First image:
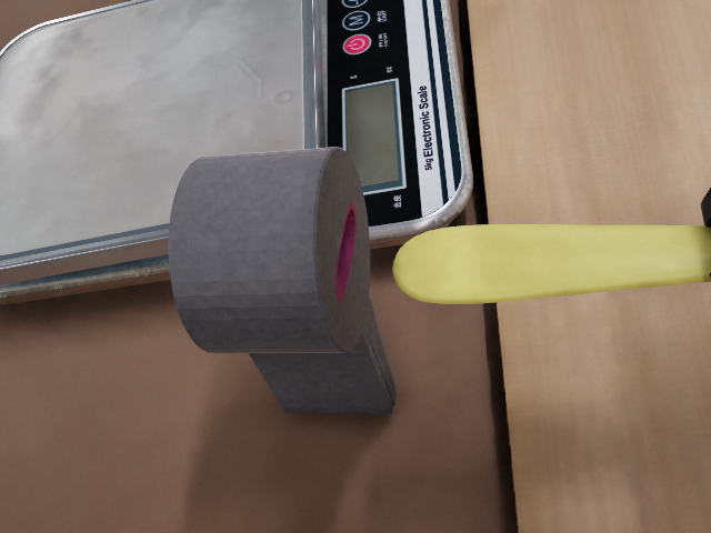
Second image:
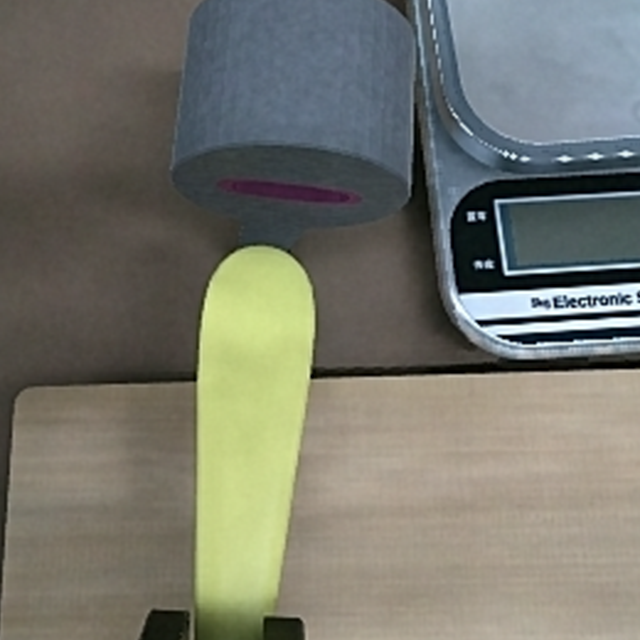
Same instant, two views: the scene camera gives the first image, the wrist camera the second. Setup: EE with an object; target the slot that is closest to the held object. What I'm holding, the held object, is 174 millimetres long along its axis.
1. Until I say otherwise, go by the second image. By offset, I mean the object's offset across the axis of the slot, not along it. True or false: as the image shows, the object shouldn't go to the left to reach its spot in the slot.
True
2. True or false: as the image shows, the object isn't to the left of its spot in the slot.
False
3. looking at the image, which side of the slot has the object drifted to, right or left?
left
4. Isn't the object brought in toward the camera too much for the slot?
No
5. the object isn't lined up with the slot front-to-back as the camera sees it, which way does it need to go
forward, toward the camera
